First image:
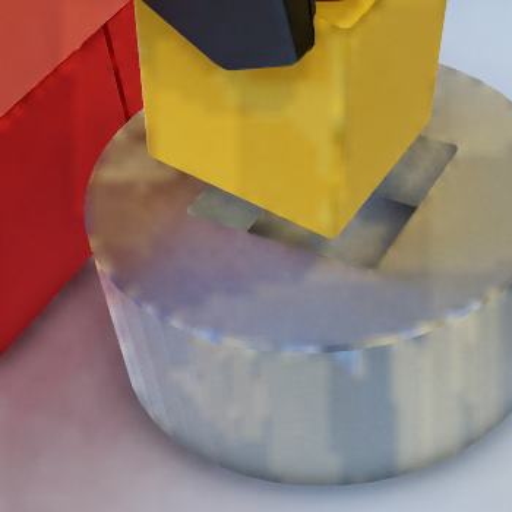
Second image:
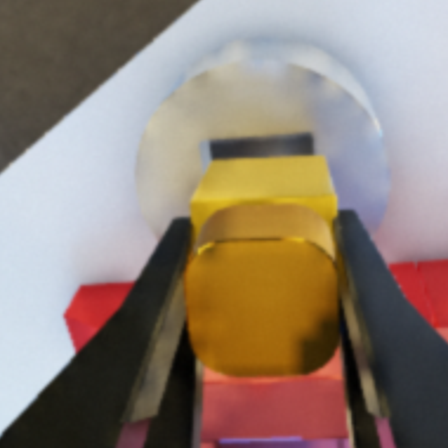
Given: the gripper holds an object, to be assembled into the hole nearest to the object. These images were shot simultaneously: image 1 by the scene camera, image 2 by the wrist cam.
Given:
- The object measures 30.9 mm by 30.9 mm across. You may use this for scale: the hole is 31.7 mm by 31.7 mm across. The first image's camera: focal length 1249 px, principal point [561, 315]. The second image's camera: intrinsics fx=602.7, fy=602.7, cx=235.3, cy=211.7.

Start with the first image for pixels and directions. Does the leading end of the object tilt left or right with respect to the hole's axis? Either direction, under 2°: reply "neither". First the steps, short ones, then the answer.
Leading end at [294, 136]
10 mm back along its center line: [296, 85]
If it were straight, that would be at [287, 81]
The difference has a component of 8.1 px right
At about 7.06 px/mm, that's 8.1 / 7.06 = 1.1 mm
Its tail end leans asin(1.1 / 10) = 6° that way, so its leading end points left
So: Left
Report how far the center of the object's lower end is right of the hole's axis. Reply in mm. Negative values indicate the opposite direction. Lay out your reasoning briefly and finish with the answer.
Leading end at [294, 136], hole at [327, 178]
Gap along the axis ≈ 9.3 mm
Pushed straight in, it lands at [300, 183]
Its miss has a component of 26.7 px left
Scale that way ≈ 6.51 px/mm
Offset = 26.7 / 6.51 = 4.1 mm
So: -4.1
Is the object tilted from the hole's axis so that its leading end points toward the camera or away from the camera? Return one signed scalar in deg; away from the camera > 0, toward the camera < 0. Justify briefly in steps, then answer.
Leading end at [294, 136]
10 mm back along its center line: [296, 85]
If it were straight, that would be at [287, 81]
The difference has a component of 4.5 px toward the camera
At about 4.08 px/mm, that's 4.5 / 4.08 = 1.1 mm
Its tail end leans asin(1.1 / 10) = 6° that way, so its leading end points away from the camera
So: 6
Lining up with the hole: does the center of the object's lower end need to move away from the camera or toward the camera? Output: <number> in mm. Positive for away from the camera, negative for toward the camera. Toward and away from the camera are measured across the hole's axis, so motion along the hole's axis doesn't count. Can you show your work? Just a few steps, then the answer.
The first image: leading end at [294, 136], hole at [327, 178]
The second image: leading end at [269, 212], hole at [260, 188]
Let g be the gap along the axis, d the offset away from the first image's camera, and s the offset to the right in the first image
s ≈ -4.1 mm
In the first image it looks 6.7 mm out along the axis: 0.77 g + 0.64 d + 0.01 s = 6.7
In the second image it looks 3.4 mm across the axis (right is positive): -0.71 d - 0.7 s = 3.4
Solving: g = 9.4 mm, d = -0.7 mm
So: 0.7
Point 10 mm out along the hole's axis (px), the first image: [321, 127]
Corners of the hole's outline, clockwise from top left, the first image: [286, 98], [460, 146], [373, 270], [183, 212]
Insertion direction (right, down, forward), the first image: [-0.05, 0.69, 0.72]
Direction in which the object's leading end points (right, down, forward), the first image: [-0.19, 0.62, 0.76]
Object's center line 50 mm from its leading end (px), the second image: [263, 292]
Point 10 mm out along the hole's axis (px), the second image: [258, 204]
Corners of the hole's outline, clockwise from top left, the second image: [198, 140], [312, 131], [319, 233], [213, 239]
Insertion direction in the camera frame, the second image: [0.09, -0.46, 0.88]
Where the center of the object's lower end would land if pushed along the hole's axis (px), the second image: [271, 197]
